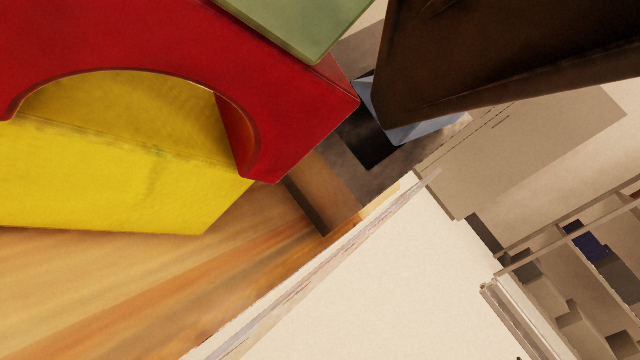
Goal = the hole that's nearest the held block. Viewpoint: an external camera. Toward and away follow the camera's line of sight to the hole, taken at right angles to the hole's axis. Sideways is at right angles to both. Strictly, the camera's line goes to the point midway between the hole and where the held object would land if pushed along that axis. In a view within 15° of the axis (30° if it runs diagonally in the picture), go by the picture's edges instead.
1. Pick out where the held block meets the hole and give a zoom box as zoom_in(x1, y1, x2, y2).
zoom_in(260, 0, 510, 250)
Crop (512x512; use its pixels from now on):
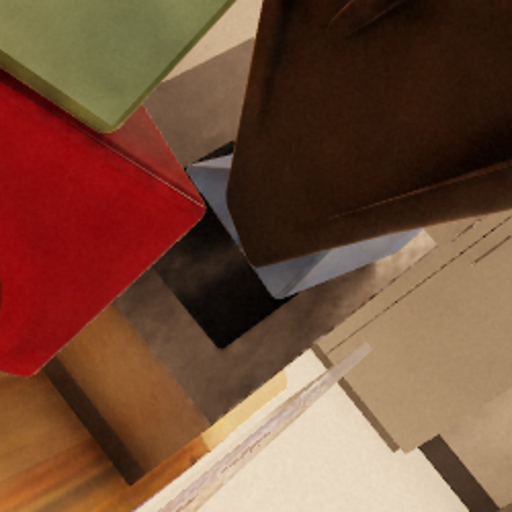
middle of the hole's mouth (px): (228, 238)
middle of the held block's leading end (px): (291, 214)
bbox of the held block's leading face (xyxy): [182, 138, 394, 304]
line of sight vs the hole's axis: 37.7 deg
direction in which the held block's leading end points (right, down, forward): [-0.30, 0.45, 0.84]
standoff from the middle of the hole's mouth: 3.1 mm
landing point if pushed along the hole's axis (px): (283, 223)

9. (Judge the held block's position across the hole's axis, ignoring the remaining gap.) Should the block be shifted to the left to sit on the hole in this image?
Yes

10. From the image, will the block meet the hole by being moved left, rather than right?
Yes

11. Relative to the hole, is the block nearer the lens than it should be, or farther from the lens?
Farther

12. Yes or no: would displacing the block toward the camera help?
Yes

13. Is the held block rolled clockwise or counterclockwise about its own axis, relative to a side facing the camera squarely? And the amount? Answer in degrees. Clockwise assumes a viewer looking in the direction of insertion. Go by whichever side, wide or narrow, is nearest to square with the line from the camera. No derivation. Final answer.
clockwise, 24.3 deg

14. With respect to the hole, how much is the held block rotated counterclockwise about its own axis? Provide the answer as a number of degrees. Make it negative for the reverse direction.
-10.2

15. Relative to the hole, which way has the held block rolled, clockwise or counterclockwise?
clockwise

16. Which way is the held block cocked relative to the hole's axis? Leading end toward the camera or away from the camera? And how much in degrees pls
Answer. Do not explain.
toward, 8.4 deg

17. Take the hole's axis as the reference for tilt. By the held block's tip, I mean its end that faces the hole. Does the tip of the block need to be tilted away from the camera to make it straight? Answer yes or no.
yes
